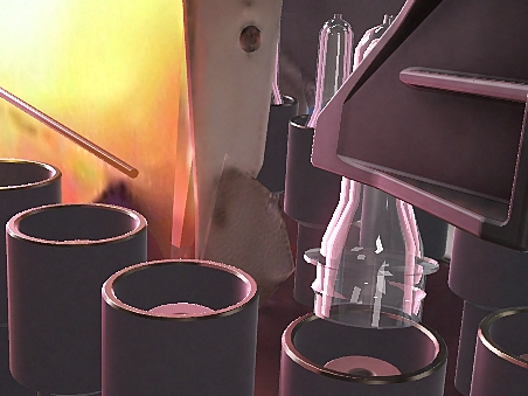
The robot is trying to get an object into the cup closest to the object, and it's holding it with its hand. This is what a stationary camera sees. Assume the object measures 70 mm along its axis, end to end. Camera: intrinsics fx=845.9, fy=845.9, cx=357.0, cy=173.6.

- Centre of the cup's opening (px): (365, 339)
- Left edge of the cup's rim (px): (293, 333)
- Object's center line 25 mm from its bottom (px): (375, 209)
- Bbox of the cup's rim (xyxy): [292, 310, 436, 374]
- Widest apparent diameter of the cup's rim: 145 px
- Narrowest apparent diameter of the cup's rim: 63 px
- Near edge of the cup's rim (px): (362, 374)
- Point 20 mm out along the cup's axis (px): (372, 260)
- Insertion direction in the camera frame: [-0.08, 0.96, 0.25]
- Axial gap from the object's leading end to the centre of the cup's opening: 0.55 cm
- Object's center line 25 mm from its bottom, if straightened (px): (375, 213)
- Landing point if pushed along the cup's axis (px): (364, 336)

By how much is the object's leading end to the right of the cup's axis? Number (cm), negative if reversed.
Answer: -0.01

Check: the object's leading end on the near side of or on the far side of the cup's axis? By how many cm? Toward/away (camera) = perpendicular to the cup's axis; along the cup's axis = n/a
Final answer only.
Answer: 0.20 cm to the far side

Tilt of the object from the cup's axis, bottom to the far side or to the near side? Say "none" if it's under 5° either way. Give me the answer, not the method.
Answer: Near side
